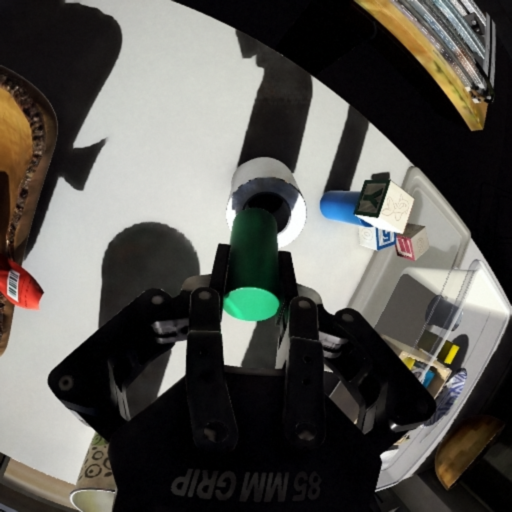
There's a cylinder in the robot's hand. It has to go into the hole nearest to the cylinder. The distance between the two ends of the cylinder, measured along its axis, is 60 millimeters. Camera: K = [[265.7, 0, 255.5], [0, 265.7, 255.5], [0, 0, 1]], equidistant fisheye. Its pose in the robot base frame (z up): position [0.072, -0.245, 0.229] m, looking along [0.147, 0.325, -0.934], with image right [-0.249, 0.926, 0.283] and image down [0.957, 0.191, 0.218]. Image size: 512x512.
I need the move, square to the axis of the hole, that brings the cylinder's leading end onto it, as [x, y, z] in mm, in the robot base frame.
[-6.0, 5.6, 3.7]

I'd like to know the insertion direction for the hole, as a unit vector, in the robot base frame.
[-0.40, 0.16, -0.90]

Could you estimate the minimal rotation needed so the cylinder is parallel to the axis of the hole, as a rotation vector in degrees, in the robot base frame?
[1, -11, -2]

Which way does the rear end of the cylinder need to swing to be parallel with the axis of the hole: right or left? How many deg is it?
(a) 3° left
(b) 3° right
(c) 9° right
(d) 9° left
b

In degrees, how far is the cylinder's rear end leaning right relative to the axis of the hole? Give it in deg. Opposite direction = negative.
-3

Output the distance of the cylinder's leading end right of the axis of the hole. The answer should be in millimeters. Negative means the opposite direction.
-7.9

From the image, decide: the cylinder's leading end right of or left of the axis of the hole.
left

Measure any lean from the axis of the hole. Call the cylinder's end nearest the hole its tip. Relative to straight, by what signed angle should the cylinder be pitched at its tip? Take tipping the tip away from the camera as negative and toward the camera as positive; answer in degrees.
-11°

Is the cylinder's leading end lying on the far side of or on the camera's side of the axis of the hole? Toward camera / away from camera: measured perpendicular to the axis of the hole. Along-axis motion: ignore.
far side

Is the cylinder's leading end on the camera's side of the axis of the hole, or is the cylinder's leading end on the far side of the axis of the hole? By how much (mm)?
far side, 4.3 mm

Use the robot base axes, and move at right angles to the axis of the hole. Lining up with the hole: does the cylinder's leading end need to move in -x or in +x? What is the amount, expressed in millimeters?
-x, 6.0 mm

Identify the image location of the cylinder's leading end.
(254, 226)

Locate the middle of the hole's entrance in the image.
(266, 216)

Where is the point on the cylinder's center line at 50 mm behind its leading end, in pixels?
(251, 287)

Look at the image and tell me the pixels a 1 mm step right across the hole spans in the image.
1.5

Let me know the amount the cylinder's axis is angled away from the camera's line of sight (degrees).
38°

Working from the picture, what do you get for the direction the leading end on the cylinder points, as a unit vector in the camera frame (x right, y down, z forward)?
[0.03, -0.70, 0.71]

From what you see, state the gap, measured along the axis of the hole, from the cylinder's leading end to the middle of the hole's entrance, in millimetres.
5.7 mm

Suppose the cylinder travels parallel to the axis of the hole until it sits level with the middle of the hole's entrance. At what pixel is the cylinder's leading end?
(254, 222)

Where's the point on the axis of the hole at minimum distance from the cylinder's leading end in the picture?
(266, 219)

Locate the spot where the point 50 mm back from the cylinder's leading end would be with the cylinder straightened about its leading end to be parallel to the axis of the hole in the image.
(254, 273)
